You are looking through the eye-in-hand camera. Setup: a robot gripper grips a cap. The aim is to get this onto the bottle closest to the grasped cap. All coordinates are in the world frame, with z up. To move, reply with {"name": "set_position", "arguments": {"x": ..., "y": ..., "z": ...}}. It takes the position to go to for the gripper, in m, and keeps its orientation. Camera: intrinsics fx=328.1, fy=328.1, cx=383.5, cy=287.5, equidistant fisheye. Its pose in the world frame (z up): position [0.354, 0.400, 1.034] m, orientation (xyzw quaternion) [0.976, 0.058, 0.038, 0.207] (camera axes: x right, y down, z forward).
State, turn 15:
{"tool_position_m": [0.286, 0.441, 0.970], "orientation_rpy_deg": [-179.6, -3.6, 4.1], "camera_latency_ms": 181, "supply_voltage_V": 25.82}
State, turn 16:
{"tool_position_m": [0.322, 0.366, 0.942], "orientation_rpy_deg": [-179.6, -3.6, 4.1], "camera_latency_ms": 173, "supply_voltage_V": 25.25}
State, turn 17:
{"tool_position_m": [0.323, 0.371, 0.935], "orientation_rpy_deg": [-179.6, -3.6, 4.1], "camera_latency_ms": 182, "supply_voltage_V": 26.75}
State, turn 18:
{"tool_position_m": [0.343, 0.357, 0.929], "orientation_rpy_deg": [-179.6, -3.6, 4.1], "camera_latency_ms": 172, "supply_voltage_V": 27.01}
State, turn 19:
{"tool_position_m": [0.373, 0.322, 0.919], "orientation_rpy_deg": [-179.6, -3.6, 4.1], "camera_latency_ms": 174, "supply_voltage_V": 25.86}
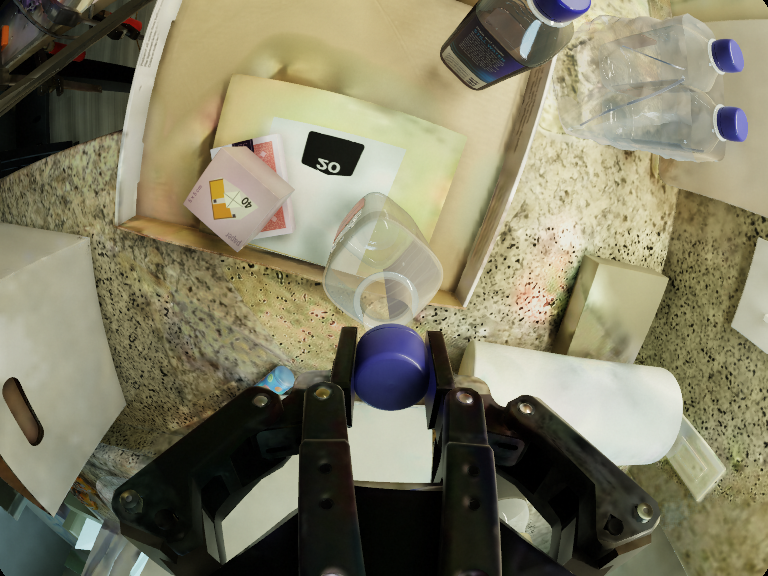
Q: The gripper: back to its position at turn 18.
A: {"name": "set_position", "arguments": {"x": 0.343, "y": 0.357, "z": 0.929}}
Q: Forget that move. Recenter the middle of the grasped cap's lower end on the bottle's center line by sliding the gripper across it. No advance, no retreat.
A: {"name": "set_position", "arguments": {"x": 0.372, "y": 0.327, "z": 0.919}}
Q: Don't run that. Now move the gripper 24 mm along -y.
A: {"name": "set_position", "arguments": {"x": 0.373, "y": 0.298, "z": 0.919}}
